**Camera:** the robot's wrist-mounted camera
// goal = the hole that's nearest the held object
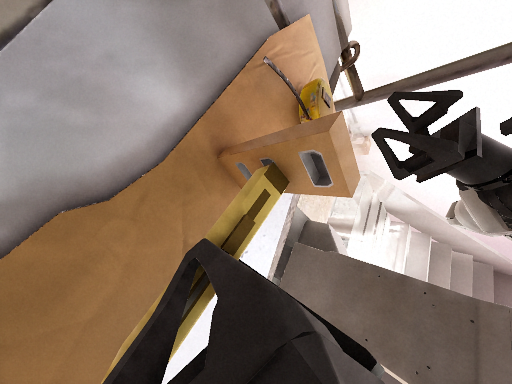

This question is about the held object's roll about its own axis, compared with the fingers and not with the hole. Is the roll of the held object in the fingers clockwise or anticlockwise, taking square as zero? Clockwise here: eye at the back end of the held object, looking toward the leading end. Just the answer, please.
anticlockwise

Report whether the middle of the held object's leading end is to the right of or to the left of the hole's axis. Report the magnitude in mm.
right, 2.4 mm

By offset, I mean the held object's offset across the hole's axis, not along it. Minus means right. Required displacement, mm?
2.4 mm

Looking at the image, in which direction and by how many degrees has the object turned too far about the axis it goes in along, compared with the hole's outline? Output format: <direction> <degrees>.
counterclockwise 11

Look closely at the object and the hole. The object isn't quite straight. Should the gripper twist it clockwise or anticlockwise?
clockwise

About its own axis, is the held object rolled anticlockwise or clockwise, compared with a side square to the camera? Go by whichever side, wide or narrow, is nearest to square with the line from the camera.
clockwise

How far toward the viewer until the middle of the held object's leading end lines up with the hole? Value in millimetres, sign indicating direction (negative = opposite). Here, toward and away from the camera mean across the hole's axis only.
-2.8

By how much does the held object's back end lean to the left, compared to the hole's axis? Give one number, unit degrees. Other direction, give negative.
-1

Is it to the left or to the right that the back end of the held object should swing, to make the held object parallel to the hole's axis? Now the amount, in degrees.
left, 1 degree

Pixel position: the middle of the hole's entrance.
(274, 172)

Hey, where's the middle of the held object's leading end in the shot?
(276, 173)

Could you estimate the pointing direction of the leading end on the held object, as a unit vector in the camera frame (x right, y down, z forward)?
[0.54, -0.72, 0.43]

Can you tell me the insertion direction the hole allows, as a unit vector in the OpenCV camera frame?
[0.56, -0.71, 0.42]

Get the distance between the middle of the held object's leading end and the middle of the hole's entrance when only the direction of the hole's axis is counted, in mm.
1.2 mm

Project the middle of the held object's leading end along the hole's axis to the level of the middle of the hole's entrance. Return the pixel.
(277, 172)

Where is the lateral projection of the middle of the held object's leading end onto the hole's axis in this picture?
(273, 173)

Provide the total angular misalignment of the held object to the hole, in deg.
1 degree
